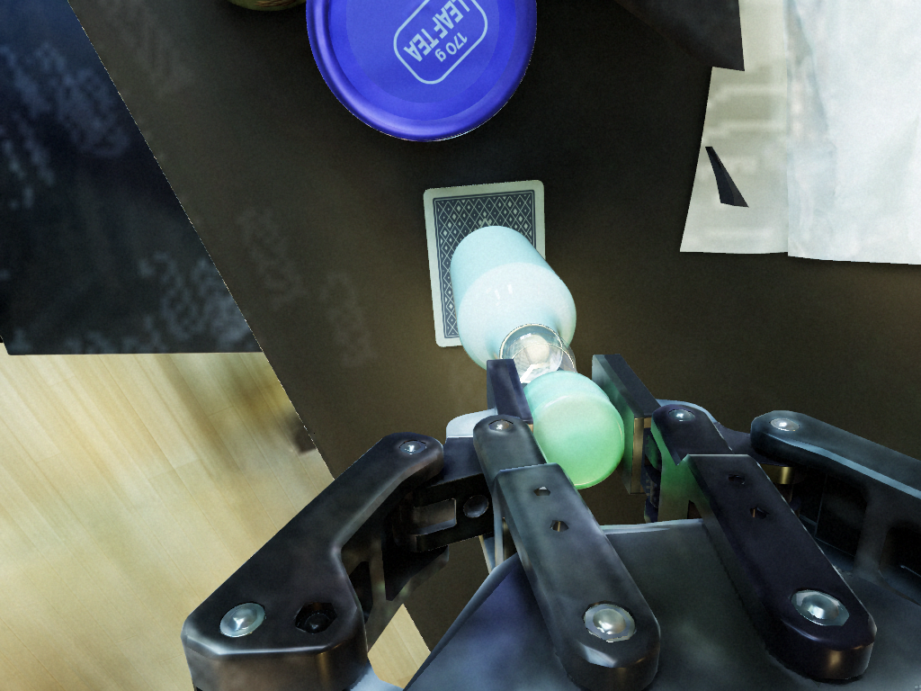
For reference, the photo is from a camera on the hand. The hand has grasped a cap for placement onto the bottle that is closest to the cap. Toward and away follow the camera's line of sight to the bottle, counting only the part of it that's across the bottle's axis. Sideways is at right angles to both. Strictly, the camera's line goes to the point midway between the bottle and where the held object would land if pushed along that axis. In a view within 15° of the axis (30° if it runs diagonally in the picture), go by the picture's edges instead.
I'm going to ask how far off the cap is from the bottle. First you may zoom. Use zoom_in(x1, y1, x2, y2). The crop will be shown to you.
zoom_in(440, 280, 650, 490)
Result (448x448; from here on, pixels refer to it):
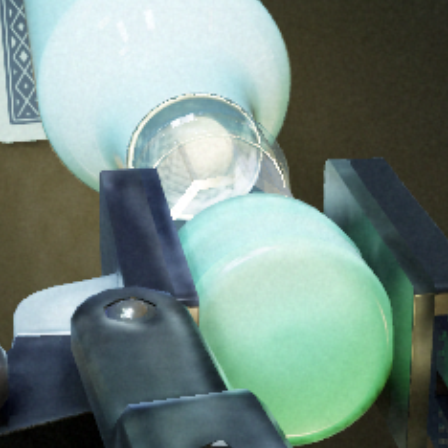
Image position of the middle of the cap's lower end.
[256, 291]
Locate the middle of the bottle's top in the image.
[230, 239]
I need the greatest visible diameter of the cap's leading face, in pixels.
206
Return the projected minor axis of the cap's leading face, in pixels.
194
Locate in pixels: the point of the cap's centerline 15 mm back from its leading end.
[280, 331]
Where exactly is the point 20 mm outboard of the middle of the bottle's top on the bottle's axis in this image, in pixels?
[260, 305]
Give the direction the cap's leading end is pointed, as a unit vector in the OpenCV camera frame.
[-0.02, -0.19, 0.98]
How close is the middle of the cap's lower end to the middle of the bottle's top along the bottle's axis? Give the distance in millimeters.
20 mm
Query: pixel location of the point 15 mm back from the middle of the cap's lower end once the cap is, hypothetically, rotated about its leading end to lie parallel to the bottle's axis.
[282, 351]
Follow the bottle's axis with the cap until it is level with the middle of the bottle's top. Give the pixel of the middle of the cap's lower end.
[227, 227]
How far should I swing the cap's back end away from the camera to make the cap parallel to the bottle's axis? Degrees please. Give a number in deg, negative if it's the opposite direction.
9
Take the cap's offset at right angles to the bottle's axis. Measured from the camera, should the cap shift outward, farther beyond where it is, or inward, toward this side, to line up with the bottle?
Outward
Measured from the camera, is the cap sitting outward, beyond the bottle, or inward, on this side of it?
Inward
